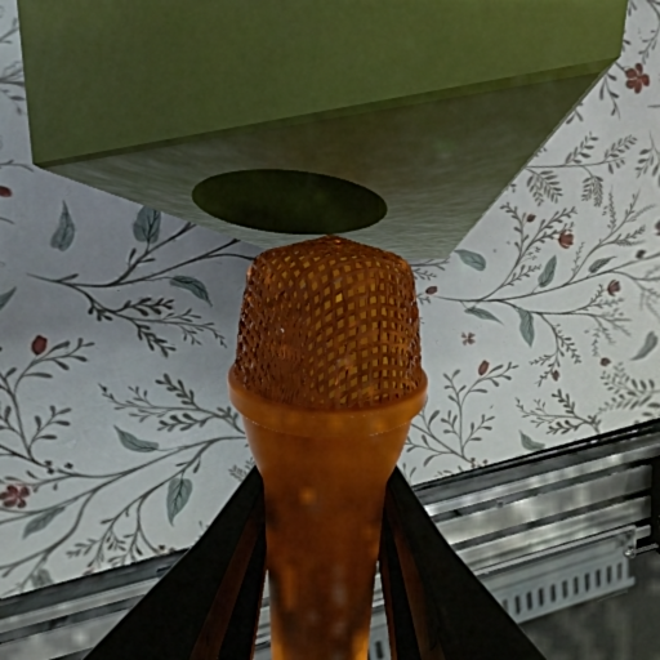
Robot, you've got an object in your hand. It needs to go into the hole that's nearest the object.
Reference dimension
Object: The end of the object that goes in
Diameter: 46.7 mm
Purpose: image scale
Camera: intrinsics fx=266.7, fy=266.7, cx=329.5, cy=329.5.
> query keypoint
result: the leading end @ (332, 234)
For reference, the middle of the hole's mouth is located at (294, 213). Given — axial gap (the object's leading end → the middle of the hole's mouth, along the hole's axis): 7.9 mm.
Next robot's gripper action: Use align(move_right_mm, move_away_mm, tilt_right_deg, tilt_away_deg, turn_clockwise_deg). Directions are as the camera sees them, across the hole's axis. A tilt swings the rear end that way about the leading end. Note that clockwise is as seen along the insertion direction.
align(-9.7, 11.8, 0, -6, 0)
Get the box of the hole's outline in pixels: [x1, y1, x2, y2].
[191, 169, 387, 234]
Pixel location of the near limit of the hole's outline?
(285, 169)
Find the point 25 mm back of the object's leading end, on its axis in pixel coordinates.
(328, 336)
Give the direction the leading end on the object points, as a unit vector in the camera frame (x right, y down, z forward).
[0.03, -0.97, -0.22]
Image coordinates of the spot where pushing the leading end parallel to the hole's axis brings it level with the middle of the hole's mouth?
(332, 199)
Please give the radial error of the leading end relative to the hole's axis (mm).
15.2 mm
